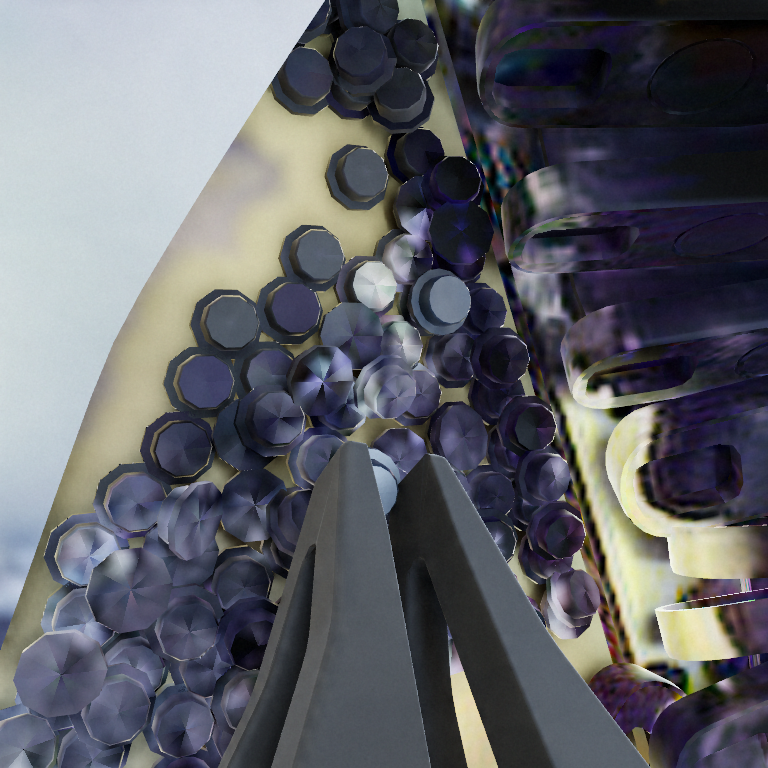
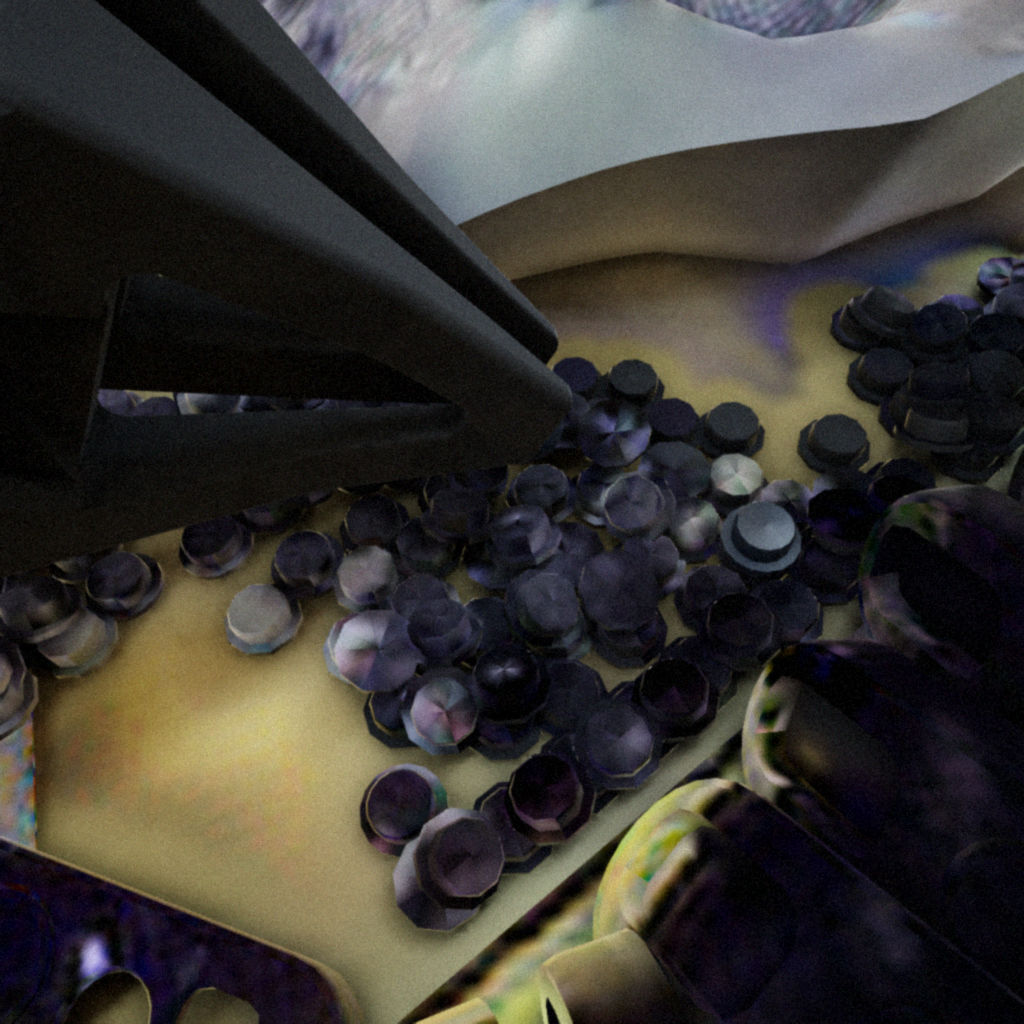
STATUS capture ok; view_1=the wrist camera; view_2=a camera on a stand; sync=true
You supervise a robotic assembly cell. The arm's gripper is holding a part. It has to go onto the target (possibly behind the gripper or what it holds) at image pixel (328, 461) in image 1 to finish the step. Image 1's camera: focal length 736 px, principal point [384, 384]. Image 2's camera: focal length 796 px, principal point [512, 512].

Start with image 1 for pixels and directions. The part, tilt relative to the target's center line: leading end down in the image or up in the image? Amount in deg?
11 deg up
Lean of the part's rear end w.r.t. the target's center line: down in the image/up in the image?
down
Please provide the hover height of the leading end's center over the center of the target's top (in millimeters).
16
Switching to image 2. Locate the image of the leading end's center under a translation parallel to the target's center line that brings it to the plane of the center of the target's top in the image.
[526, 486]
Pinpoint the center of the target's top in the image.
[541, 484]
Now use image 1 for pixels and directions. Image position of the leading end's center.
[360, 485]
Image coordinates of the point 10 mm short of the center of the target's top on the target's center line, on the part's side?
[349, 466]
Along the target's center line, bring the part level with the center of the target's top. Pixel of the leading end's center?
[326, 476]
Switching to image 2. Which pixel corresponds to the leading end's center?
[523, 432]
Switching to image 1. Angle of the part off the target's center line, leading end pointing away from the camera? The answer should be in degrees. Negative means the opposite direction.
+4
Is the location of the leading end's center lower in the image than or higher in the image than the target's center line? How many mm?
3 mm lower
